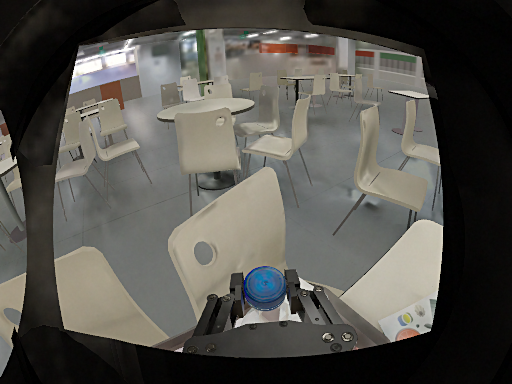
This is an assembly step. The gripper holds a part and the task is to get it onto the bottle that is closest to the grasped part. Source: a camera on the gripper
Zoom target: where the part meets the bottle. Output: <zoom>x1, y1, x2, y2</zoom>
<zoom>210, 250, 310, 350</zoom>
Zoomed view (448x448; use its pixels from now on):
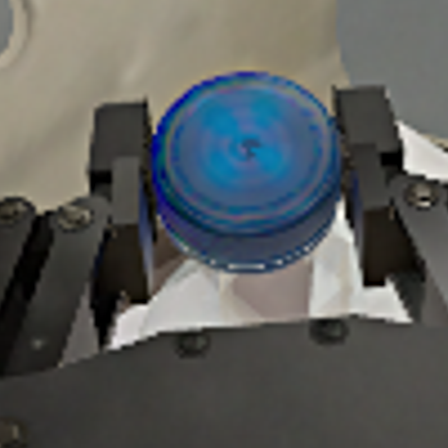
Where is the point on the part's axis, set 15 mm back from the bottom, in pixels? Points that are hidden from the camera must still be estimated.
(246, 153)
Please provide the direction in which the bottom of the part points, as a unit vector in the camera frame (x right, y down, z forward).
[0.05, 0.77, 0.63]
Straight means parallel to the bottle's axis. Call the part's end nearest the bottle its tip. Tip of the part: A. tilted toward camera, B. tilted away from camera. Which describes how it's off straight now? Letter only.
B
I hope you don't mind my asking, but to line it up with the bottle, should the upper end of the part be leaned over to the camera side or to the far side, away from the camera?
Far side
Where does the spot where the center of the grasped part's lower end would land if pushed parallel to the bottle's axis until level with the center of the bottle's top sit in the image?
(249, 260)
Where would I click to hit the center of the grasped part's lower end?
(247, 194)
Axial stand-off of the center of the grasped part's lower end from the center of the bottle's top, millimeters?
23.1 mm
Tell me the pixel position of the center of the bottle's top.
(285, 266)
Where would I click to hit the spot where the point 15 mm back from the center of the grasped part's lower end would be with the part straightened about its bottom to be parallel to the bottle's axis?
(246, 143)
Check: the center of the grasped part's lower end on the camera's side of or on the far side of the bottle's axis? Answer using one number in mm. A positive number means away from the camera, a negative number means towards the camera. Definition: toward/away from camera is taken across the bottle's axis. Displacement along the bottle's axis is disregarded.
1.5
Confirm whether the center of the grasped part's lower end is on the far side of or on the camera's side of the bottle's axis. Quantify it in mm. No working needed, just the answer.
far side, 1.5 mm
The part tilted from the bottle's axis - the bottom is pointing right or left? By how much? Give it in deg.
right, 0.1 degrees
